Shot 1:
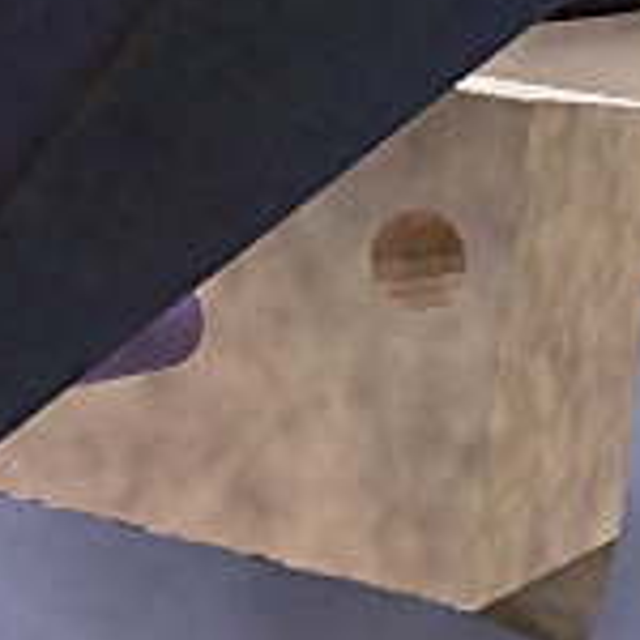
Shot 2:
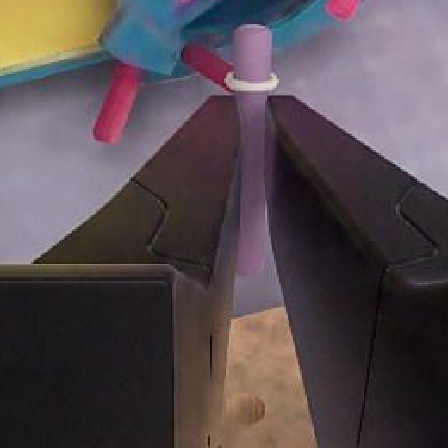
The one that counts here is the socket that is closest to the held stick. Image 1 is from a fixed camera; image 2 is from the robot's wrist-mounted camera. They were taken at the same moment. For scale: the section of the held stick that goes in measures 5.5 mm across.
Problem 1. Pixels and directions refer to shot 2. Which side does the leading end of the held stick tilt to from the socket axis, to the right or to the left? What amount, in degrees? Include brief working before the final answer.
Leading end at [246, 270]
30 mm back along its center line: [251, 93]
If it were straight, that would be at [248, 95]
The difference has a component of 2.9 px to the right
At about 6.78 px/mm, that's 2.9 / 6.78 = 0.4 mm
Its back end leans asin(0.4 / 30) = 1° that way, so its leading end points to the left
=> Left, 1°
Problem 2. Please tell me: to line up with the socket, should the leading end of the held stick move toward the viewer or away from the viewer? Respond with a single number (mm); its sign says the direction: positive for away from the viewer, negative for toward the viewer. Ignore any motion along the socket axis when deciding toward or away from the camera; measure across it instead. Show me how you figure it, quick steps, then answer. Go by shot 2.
Shot 2: leading end at [246, 270], socket at [244, 408]
Shot 1: leading end at [169, 315], socket at [417, 262]
Let g be the gap along the axis, d the offset away from shot 2's camera, and s the offset to the right in shot 2
s ≈ 0.1 mm
In shot 2 it looks 20.1 mm out along the axis: 0.72 g + 0.69 d = 20.1
In shot 1 it looks 1.3 mm across the axis (down is positive): 0.76 d - 0.65 s = 1.3
Solving: g = 26.2 mm, d = 1.8 mm
=> -1.8
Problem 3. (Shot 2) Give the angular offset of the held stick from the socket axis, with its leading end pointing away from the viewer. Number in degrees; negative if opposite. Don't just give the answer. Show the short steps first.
Leading end at [246, 270]
30 mm back along its center line: [251, 93]
If it were straight, that would be at [248, 95]
The difference has a component of 2.4 px away from the viewer
At about 2.35 px/mm, that's 2.4 / 2.35 = 1.0 mm
Its back end leans asin(1.0 / 30) = 2° that way, so its leading end points toward the viewer
=> -2
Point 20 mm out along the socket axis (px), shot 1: [249, 282]
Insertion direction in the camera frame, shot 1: [0.30, -0.10, 0.95]
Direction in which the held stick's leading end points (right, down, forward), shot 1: [0.33, -0.12, 0.94]
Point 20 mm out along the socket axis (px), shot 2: [245, 309]
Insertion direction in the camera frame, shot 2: [0.01, 0.95, 0.32]
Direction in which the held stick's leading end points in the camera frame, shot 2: [0.00, 0.96, 0.29]
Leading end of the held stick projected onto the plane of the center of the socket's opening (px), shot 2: [244, 400]
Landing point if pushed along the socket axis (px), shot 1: [404, 283]
